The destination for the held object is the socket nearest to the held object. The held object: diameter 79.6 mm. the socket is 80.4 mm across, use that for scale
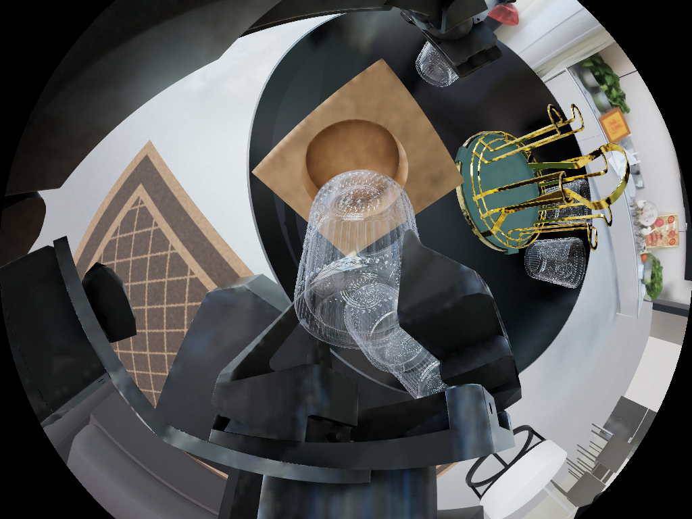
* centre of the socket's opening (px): (355, 172)
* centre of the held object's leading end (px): (361, 216)
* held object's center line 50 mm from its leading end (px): (361, 257)
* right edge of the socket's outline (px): (408, 164)
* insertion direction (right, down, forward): [-0.03, -0.64, 0.76]
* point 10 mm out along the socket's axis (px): (356, 176)
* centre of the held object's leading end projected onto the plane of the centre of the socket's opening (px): (361, 211)
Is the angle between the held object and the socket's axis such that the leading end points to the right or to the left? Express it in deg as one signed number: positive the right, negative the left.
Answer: 5
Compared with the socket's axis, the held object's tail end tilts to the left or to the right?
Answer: left
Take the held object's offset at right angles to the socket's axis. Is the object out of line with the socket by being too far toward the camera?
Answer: No
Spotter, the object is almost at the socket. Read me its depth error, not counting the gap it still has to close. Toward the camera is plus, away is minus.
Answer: -34.4 mm
